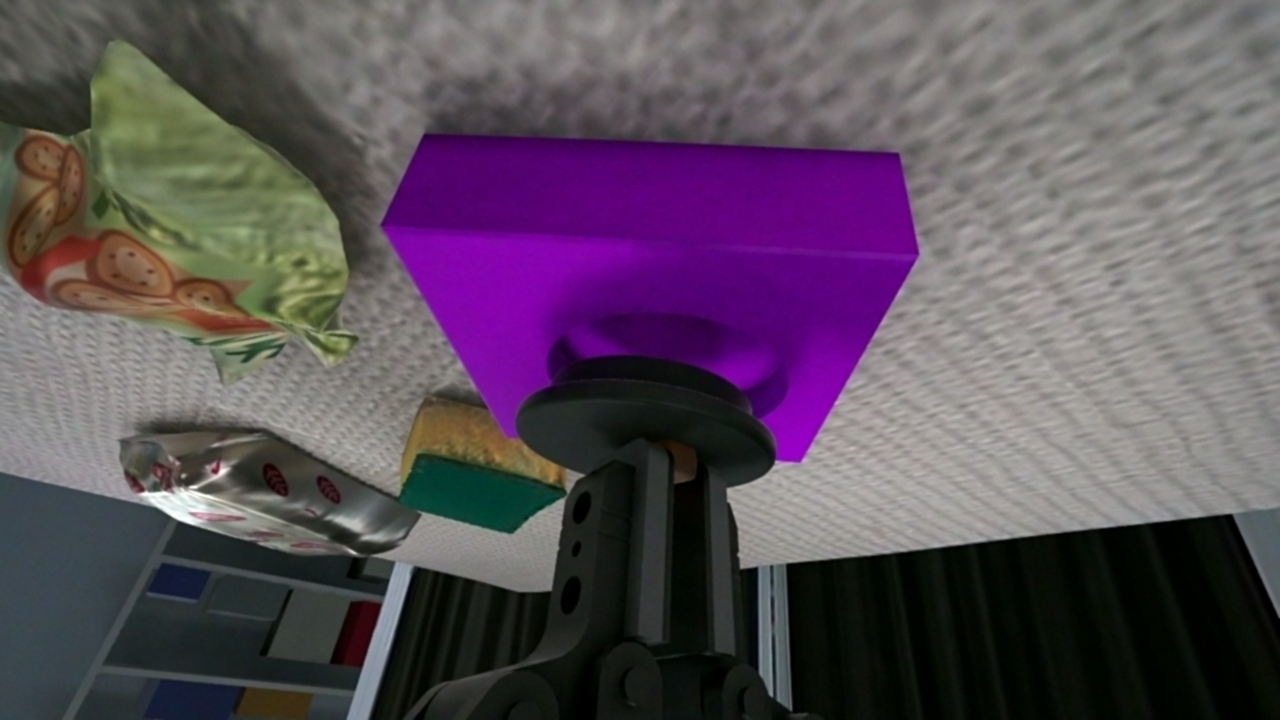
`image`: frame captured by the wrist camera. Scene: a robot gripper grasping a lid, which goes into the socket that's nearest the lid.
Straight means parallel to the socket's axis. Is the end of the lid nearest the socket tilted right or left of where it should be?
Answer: right
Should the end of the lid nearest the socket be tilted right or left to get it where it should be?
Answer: left
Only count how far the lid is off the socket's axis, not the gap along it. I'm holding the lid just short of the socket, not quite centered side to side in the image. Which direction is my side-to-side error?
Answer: Leftward.
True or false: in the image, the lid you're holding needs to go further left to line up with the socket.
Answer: False
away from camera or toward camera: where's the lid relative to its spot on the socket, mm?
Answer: toward camera, 8.2 mm
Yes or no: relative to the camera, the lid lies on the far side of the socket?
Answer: No
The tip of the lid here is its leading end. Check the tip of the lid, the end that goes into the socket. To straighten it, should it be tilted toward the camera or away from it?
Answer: Away from it
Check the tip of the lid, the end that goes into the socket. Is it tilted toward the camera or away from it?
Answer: Toward the camera
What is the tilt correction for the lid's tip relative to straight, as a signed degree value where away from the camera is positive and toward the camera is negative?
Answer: +3°
